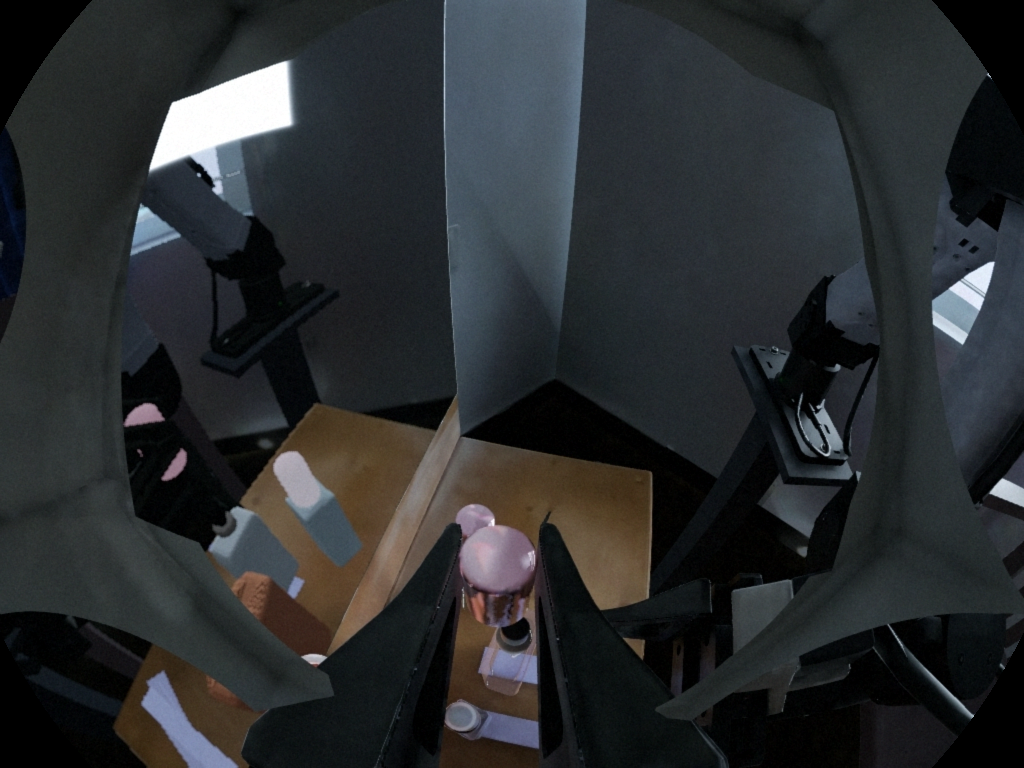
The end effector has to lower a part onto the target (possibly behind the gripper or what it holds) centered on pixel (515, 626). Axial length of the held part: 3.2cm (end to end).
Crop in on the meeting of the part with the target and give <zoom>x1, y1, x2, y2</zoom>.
<zoom>410, 500, 590, 680</zoom>
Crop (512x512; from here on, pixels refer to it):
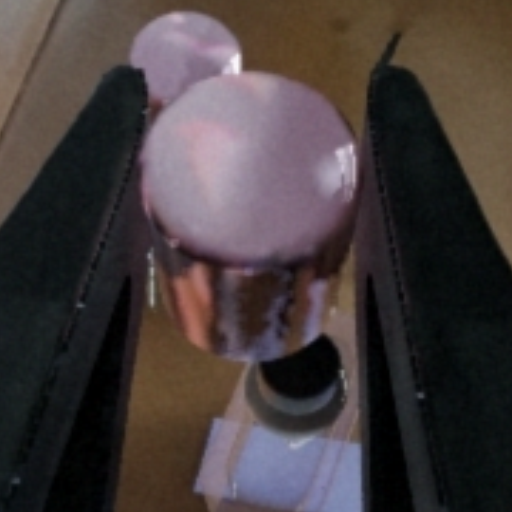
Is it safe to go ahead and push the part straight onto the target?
Not yet. Shift the part 6.5 mm to the right and 2.7 mm further from the camera. Then slide it straight on.
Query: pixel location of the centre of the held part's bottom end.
(251, 279)
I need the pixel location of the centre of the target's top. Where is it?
(300, 361)
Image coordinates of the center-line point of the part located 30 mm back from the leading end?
(250, 162)
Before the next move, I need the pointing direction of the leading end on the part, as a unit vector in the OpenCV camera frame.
[-0.03, 0.77, 0.63]
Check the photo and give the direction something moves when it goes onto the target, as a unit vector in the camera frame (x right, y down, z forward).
[-0.03, 0.78, 0.63]
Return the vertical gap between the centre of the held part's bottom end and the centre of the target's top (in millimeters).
41.7 mm
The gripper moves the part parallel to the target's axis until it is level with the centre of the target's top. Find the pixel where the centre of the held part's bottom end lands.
(251, 375)
